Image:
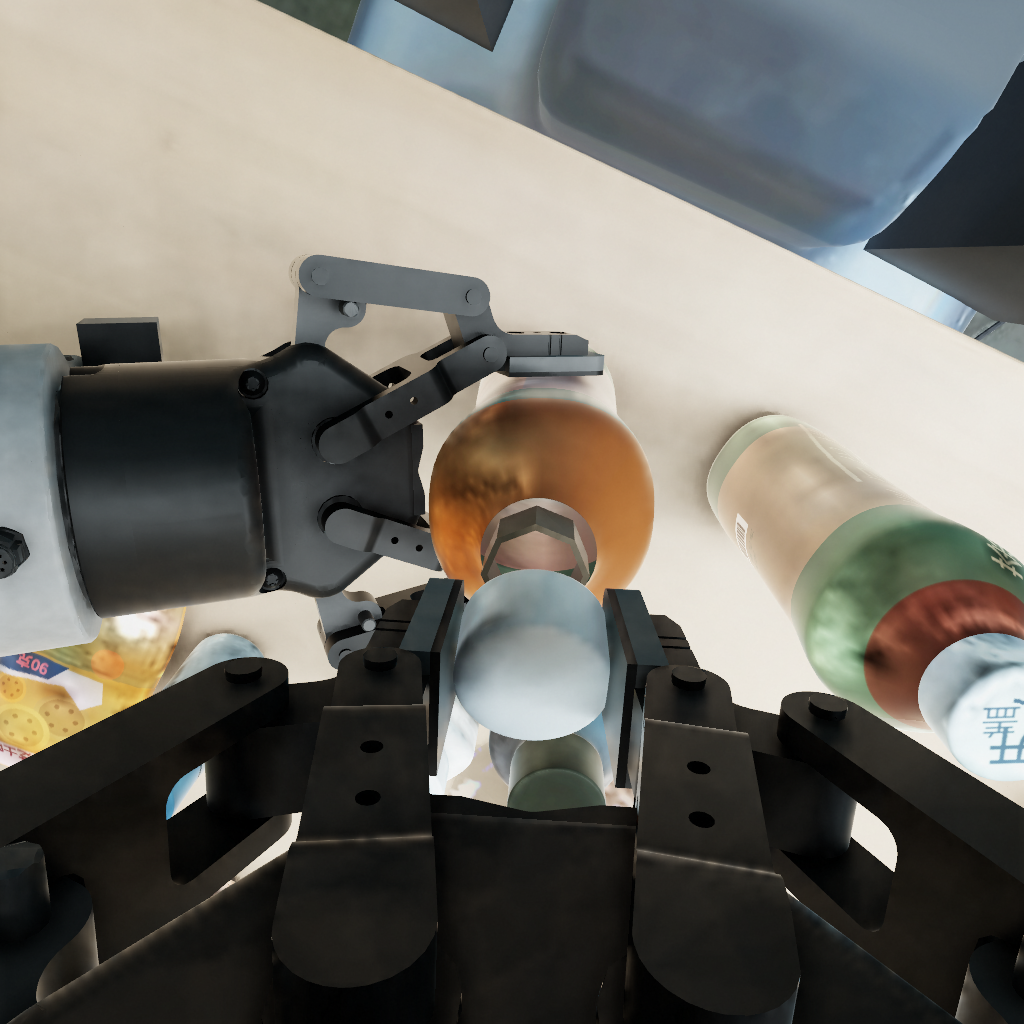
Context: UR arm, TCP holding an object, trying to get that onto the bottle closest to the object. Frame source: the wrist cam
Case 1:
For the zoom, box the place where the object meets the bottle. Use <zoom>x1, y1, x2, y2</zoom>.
<zoom>370, 480, 680, 790</zoom>
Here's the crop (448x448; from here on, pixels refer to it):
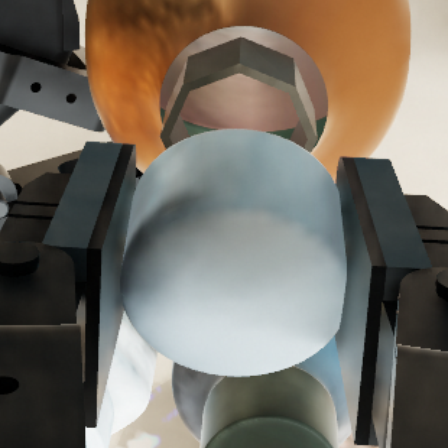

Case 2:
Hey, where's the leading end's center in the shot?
(237, 212)

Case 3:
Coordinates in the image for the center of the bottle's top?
(238, 138)

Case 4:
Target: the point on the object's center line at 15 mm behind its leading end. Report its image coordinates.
(234, 286)

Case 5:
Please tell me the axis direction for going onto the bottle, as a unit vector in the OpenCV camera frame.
[0.05, -0.31, 0.95]

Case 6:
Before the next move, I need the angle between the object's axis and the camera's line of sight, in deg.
38.6 degrees

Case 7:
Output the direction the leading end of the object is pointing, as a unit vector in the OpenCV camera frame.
[0.04, -0.50, 0.86]

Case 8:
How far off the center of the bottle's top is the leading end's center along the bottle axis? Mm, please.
18.6 mm

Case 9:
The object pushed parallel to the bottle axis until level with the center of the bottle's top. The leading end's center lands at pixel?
(239, 158)

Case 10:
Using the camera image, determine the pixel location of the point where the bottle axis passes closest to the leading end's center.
(235, 189)

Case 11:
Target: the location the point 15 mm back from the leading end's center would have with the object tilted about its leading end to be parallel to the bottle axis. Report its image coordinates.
(234, 265)

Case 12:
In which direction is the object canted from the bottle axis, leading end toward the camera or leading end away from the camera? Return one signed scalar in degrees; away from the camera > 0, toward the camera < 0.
-12.1

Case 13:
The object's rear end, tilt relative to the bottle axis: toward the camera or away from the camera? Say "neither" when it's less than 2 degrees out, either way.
away

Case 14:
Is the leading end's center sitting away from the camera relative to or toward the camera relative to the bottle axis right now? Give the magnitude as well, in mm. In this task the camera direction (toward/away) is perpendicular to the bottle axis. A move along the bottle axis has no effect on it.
away, 3.5 mm

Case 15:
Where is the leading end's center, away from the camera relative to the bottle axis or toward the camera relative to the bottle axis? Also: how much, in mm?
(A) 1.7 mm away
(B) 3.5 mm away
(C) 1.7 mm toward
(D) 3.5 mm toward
B
